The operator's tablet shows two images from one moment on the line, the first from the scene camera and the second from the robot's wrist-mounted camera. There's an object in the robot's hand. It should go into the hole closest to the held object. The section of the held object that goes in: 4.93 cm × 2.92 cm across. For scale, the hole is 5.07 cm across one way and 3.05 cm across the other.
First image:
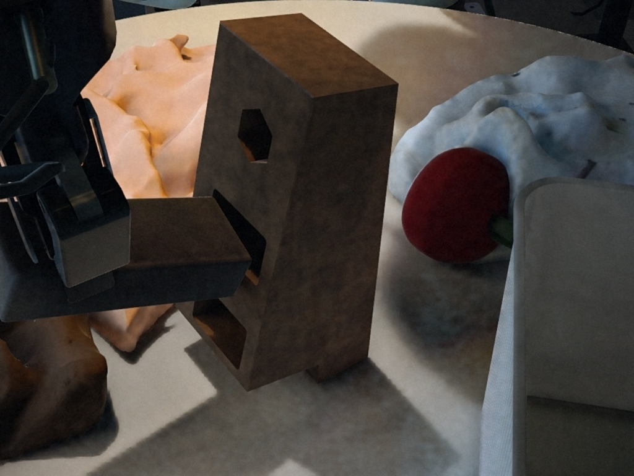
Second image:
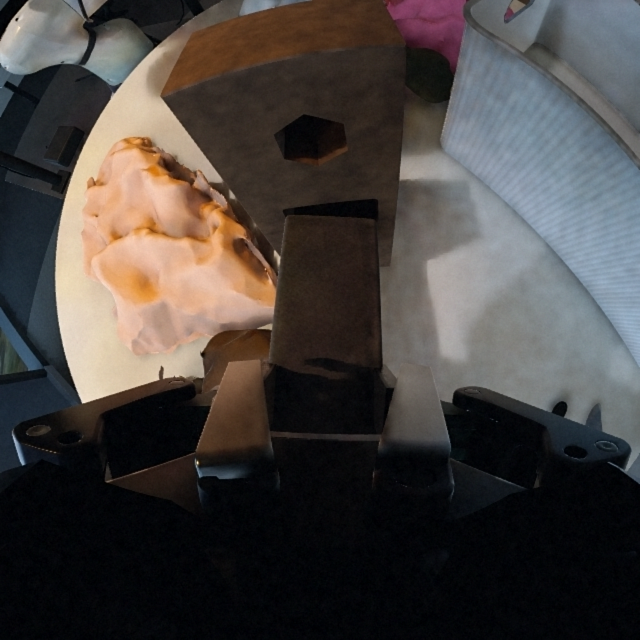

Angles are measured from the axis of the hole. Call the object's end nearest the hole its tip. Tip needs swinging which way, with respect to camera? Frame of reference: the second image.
Toward the camera.
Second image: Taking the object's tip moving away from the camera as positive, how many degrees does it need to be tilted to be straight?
-9°
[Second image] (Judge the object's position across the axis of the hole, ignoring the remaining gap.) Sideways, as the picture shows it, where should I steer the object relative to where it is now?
Further right
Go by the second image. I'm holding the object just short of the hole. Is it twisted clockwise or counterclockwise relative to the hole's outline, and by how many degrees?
Clockwise, 10 degrees.
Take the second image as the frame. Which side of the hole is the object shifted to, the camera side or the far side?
The far side, 7 mm.
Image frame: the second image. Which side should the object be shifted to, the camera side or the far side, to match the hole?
The camera side, 7 mm.
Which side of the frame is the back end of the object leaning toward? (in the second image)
Left
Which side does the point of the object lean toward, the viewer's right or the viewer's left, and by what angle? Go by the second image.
The viewer's right, 4°
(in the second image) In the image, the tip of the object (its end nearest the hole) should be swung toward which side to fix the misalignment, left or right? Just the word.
left
